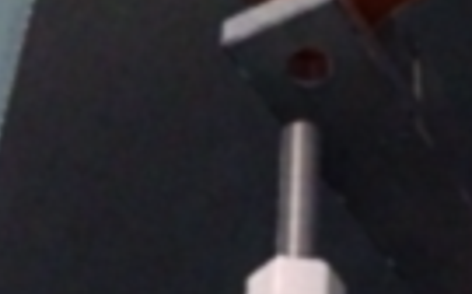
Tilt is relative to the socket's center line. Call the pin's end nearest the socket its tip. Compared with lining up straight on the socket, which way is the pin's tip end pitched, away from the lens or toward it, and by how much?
Toward the lens, 7°
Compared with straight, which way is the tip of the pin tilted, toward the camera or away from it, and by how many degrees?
Toward the camera, 7°
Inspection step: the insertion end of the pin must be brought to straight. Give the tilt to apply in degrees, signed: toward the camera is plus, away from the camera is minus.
-7°
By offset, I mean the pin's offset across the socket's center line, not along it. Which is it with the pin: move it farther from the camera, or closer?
Move it closer to the camera, 5.3 mm.
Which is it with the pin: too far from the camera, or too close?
Too far from the camera, 5.3 mm.
